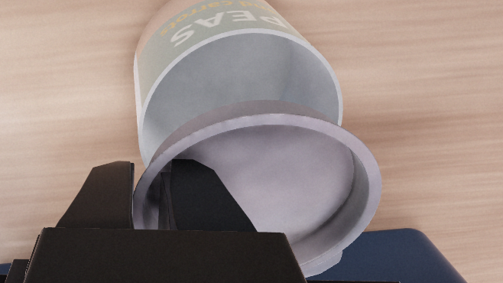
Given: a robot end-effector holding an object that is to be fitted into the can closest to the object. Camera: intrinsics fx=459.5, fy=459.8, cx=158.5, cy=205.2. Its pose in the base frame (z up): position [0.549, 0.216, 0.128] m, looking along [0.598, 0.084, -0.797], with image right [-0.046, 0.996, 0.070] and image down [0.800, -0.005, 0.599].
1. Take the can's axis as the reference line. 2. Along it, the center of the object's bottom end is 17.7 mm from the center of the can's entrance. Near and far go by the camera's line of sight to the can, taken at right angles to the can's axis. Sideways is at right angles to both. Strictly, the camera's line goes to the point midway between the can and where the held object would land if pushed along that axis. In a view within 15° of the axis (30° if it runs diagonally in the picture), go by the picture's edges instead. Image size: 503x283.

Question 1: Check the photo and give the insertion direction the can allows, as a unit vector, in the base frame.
[0.00, 0.00, -1.00]

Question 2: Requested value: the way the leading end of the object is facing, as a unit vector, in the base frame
[-0.18, 0.05, -0.98]

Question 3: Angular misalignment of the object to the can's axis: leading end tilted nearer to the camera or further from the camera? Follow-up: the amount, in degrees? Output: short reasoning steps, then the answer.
Leading end at (247, 187)
10 mm back along its center line: (252, 213)
If it were straight, that would be at (255, 208)
The difference has a component of 3.8 px further from the camera
At about 2.81 px/mm, that's 3.8 / 2.81 = 1.4 mm
Its rear end leans asin(1.4 / 10) = 8° that way, so its leading end points nearer to the camera
Answer: nearer, 8°

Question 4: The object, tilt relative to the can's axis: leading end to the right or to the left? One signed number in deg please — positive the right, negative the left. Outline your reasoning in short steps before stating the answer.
Leading end at (247, 187)
10 mm back along its center line: (252, 213)
If it were straight, that would be at (255, 208)
The difference has a component of 4.8 px to the left
At about 3.75 px/mm, that's 4.8 / 3.75 = 1.3 mm
Its rear end leans asin(1.3 / 10) = 7° that way, so its leading end points to the right
Answer: 7

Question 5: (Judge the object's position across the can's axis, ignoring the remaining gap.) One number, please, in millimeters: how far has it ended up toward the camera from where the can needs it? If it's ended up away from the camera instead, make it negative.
-6.8 mm

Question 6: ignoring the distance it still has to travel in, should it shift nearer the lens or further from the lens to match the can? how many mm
nearer the lens, 6.8 mm

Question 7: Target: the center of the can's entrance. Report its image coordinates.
(240, 133)

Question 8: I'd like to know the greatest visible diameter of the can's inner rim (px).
204 px

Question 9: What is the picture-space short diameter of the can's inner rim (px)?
171 px

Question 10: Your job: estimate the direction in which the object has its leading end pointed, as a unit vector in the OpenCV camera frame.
[-0.01, -0.73, 0.68]

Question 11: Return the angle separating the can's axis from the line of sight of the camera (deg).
31°

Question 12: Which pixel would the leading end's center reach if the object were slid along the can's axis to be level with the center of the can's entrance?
(235, 155)

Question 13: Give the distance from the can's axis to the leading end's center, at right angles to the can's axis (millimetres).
7.9 mm
